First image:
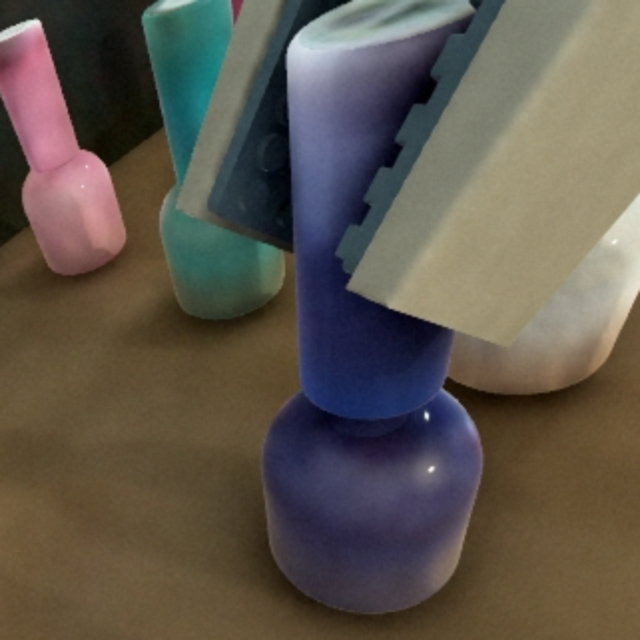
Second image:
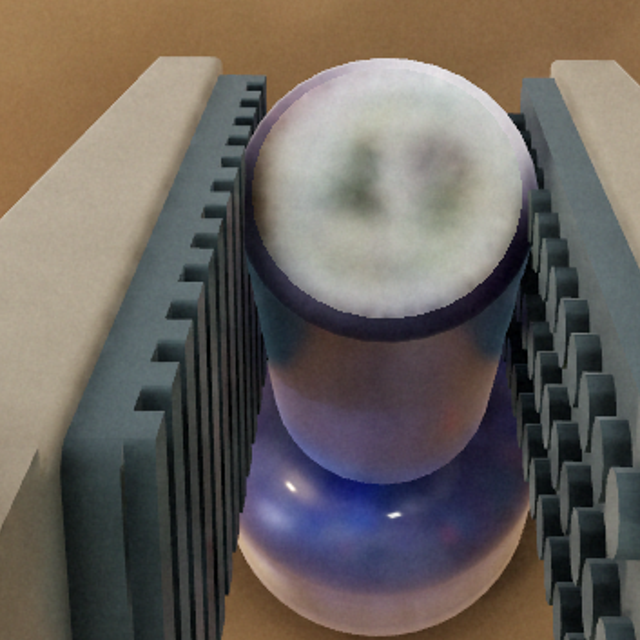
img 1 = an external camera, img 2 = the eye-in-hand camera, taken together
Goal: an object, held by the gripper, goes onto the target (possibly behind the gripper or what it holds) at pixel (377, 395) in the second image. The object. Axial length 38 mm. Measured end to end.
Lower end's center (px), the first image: (369, 376)
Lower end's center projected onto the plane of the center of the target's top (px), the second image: (381, 400)
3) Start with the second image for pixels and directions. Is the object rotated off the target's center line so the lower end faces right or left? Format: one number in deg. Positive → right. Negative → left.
0
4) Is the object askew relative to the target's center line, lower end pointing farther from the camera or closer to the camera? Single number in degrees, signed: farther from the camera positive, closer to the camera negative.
1
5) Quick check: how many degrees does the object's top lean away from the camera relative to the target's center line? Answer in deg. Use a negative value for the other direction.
-1
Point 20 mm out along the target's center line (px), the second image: (377, 310)
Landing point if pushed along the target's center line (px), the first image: (367, 406)
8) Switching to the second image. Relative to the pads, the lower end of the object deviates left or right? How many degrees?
0°
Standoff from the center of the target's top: 5.4 mm
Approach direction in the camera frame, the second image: [0.02, 0.34, 0.94]
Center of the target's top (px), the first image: (366, 409)
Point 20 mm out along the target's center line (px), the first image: (374, 278)
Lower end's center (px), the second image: (381, 380)
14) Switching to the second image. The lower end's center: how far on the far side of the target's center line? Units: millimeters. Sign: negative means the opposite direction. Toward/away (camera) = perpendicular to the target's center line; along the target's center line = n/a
-0.5
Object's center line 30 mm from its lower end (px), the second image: (385, 240)
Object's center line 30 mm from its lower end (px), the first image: (389, 116)
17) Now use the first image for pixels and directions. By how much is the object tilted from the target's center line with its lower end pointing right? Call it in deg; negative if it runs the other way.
-1
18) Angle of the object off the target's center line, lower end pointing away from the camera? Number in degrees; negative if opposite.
-1
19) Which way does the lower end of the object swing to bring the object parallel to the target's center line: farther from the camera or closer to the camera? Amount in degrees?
Farther, 1°
